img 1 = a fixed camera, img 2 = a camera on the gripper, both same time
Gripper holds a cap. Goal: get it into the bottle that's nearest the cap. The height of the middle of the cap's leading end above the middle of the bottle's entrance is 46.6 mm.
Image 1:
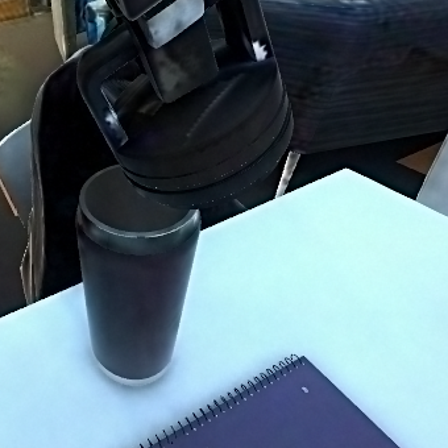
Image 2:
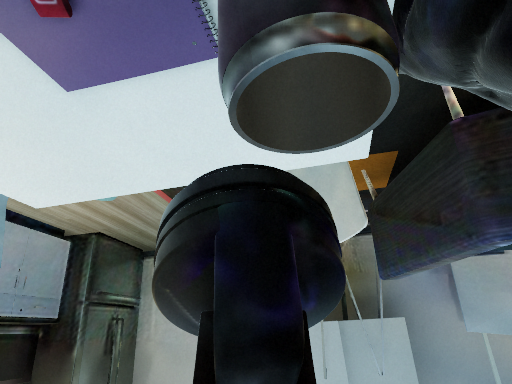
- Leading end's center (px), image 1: x=203, y=153
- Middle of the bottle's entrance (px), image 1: x=136, y=194
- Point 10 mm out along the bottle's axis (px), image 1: x=137, y=182
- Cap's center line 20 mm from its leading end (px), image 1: x=191, y=124
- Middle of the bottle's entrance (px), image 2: x=311, y=111
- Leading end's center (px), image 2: x=247, y=225
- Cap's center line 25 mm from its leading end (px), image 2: x=249, y=268
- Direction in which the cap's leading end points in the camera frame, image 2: [-0.05, -0.63, 0.77]
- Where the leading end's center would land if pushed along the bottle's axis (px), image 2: x=243, y=140
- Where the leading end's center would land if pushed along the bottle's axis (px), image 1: x=191, y=220

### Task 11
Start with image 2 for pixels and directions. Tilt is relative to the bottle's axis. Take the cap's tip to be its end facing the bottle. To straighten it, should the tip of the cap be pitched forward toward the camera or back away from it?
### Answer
The tip should be pitched forward toward the camera.

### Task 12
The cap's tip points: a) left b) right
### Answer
a

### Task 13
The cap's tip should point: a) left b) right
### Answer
b

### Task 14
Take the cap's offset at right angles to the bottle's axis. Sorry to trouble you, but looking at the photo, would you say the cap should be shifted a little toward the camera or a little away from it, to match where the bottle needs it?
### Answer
toward

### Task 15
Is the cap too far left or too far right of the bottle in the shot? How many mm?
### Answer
Left, 34.7 mm

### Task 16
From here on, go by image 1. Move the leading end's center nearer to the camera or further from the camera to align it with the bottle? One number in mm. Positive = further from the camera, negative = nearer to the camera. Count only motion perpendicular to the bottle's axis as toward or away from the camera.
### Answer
19.2

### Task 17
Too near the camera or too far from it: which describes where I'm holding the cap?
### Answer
Too near the camera.
